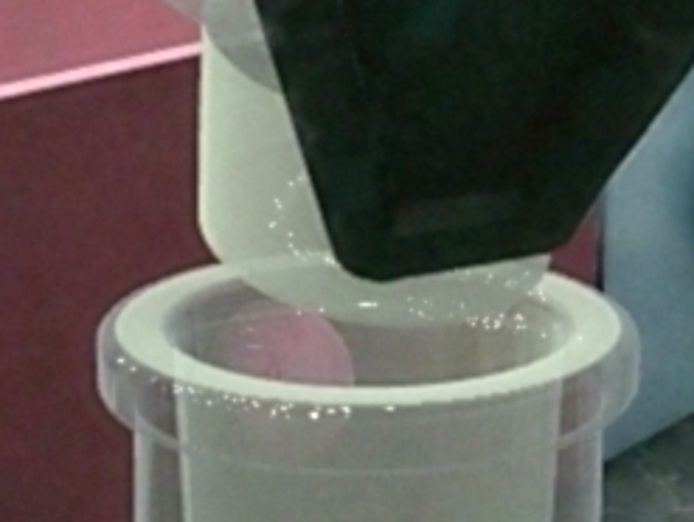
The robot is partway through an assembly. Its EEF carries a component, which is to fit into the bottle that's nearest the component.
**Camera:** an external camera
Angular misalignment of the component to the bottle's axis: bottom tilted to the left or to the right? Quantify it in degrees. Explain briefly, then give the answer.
Bottom at (375, 225)
10 mm back along its center line: (396, 87)
If it were straight, that would be at (376, 70)
The difference has a component of 20.2 px to the right
At about 16.22 px/mm, that's 20.2 / 16.22 = 1.2 mm
Its back end leans asin(1.2 / 10) = 7° that way, so its bottom points to the left
Answer: 7 deg left

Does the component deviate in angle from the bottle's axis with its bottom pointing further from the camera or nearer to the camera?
Further

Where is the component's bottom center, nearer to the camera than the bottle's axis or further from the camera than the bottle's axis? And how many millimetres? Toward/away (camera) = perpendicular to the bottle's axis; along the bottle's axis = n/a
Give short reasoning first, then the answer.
Bottom at (375, 225), bottle at (369, 320)
Gap along the axis ≈ 5.6 mm
Pushed straight in, it lands at (375, 311)
Its miss has a component of 9.3 px further from the camera
Scale that way ≈ 4.76 px/mm
Offset = 9.3 / 4.76 = 2.0 mm
Answer: 2.0 mm further
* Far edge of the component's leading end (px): (382, 137)
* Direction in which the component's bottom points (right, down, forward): [-0.14, 0.87, 0.47]
